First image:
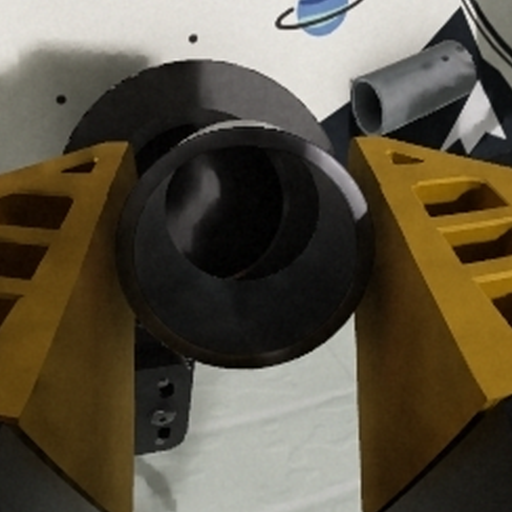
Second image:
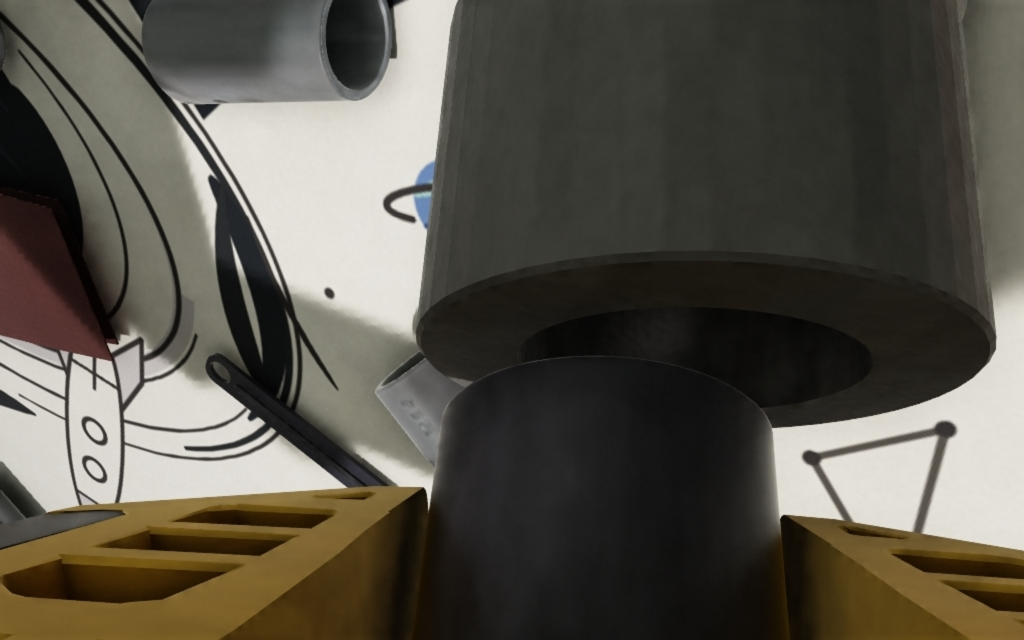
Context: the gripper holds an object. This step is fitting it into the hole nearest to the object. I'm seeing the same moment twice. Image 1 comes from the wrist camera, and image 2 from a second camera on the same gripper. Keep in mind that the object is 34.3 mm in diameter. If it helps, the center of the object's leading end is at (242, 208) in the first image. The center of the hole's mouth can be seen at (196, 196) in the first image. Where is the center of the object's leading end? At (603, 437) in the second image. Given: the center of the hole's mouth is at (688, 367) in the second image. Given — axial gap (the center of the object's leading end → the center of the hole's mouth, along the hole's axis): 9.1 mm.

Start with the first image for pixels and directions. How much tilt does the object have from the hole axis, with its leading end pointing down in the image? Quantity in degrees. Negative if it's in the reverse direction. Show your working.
Leading end at (242, 208)
30 mm back along its center line: (245, 246)
If it were straight, that would be at (245, 197)
The difference has a component of 48.9 px down in the image
At about 7.03 px/mm, that's 48.9 / 7.03 = 7.0 mm
Its rear end leans asin(7.0 / 30) = 13° that way, so its leading end points up in the image
Answer: -13
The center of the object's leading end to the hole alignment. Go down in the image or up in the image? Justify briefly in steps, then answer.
Leading end at (242, 208), hole at (196, 196)
Gap along the axis ≈ 9.1 mm
Pushed straight in, it lands at (241, 211)
Its miss has a component of 14.7 px down in the image
Scale that way ≈ 4.75 px/mm
Offset = 14.7 / 4.75 = 3.1 mm
Answer: up
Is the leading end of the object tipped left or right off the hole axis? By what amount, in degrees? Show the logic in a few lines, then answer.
Leading end at (242, 208)
30 mm back along its center line: (245, 246)
If it were straight, that would be at (245, 197)
The difference has a component of 0.2 px left
At about 7.27 px/mm, that's 0.2 / 7.27 = 0.0 mm
Its rear end leans asin(0.0 / 30) = 0° that way
Answer: 0 degrees
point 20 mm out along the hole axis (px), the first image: (189, 187)
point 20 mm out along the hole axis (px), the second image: (687, 552)
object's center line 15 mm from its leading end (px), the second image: (599, 579)
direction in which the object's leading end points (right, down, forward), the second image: [0.08, -0.84, 0.54]
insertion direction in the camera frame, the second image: [0.07, -0.94, 0.33]
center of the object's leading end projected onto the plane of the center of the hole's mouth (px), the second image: (607, 354)
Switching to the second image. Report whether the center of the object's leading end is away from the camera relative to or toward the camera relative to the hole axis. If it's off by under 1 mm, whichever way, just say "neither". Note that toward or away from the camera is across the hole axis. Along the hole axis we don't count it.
toward
